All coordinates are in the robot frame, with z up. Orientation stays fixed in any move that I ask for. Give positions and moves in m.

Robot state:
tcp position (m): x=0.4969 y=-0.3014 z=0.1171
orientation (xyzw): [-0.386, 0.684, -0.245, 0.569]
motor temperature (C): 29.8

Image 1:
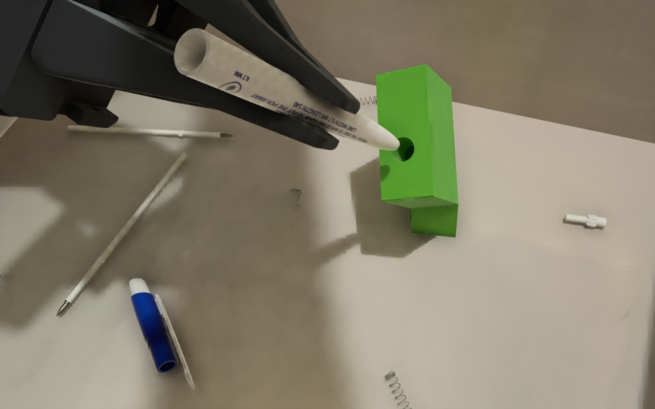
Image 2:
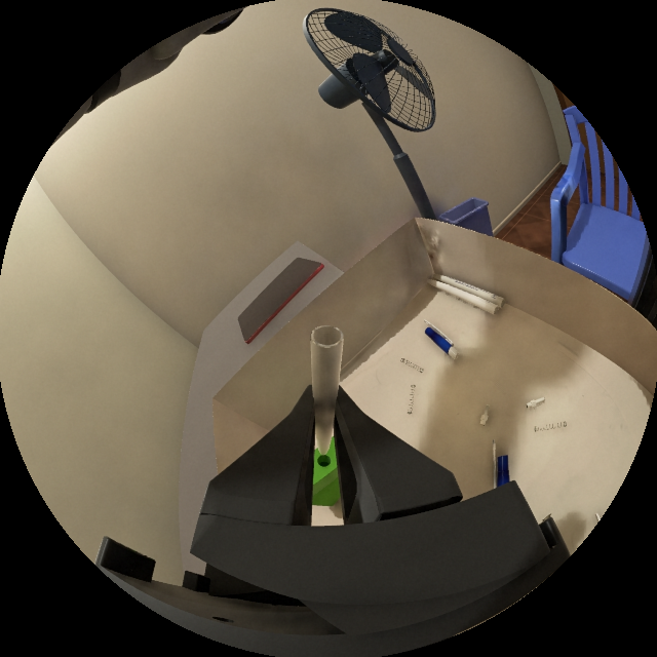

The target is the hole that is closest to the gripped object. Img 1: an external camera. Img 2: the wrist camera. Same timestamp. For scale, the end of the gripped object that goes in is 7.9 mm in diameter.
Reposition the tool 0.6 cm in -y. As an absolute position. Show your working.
Now at x=0.4969 y=-0.3014 z=0.1171
Move by x=0.0000 y=-0.0060 z=0.0000
x: 0.4969 + 0.0000 = 0.4969
y: -0.3014 - 0.0060 = -0.3074
z: 0.1171 + 0.0000 = 0.1171
Answer: x=0.4969 y=-0.3074 z=0.1171
